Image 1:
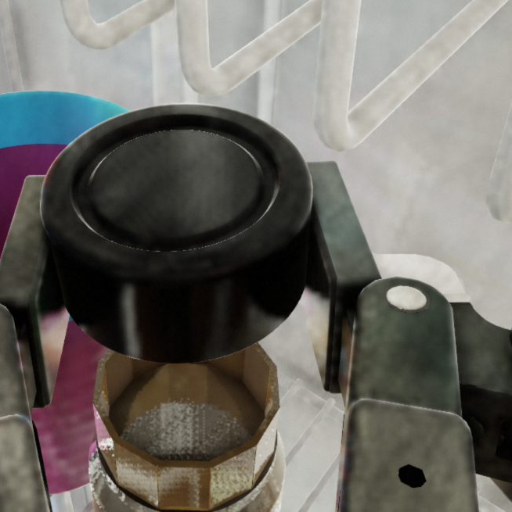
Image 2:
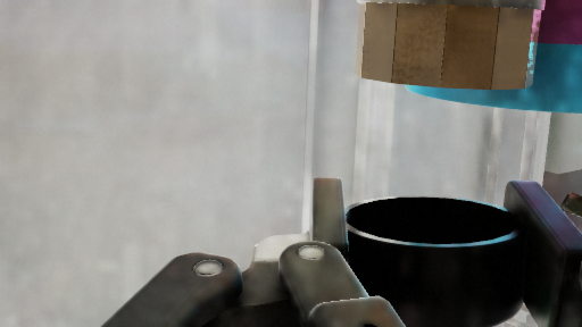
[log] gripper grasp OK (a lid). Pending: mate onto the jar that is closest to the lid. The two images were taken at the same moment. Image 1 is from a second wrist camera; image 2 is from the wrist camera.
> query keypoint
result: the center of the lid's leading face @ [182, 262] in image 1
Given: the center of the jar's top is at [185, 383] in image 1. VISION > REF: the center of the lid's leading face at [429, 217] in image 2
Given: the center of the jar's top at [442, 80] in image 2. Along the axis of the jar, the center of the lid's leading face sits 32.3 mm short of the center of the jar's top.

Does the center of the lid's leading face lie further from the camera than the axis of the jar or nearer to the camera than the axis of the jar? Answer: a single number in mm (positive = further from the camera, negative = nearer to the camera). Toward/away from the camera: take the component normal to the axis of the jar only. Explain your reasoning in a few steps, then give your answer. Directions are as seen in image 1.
Image 1: leading end at [182, 262], jar at [185, 383]
Image 2: leading end at [429, 217], jar at [442, 80]
Let g be the gap along the axis, d the offset away from image 1's camera, and s the offset to the right in image 1
s ≈ -0.6 mm
In image 1 it looks 20.8 mm out along the axis: 0.6 g + 0.8 d = 20.8
In image 2 it looks 32.0 mm out along the axis: 0.99 g - 0.1 d + 0.02 s = 32.0
Solving: g = 32.5 mm, d = 1.6 mm
Answer: 1.6
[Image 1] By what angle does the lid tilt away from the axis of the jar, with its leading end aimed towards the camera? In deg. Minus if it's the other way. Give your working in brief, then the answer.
If it were straight, the lid would be seen about 46° from end-on
It's seen about 44° from end-on
Its back end leans 46 - 44 = 2° nearer to the camera, so its leading end points further from the camera
Answer: -2
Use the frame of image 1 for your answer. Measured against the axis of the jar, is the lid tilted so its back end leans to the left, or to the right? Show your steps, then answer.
Leading end at [182, 262]
10 mm back along its center line: [178, 221]
If it were straight, that would be at [182, 220]
The difference has a component of 3.6 px to the left
At about 5.96 px/mm, that's 3.6 / 5.96 = 0.6 mm
Its back end leans asin(0.6 / 10) = 3° that way, so its leading end points to the right
Answer: left
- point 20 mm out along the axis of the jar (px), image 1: [185, 317]
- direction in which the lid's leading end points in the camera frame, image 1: [0.07, 0.74, 0.67]
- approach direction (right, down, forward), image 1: [0.01, 0.77, 0.64]
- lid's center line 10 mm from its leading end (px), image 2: [428, 258]
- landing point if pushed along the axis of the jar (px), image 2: [442, 79]
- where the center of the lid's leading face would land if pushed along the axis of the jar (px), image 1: [182, 376]
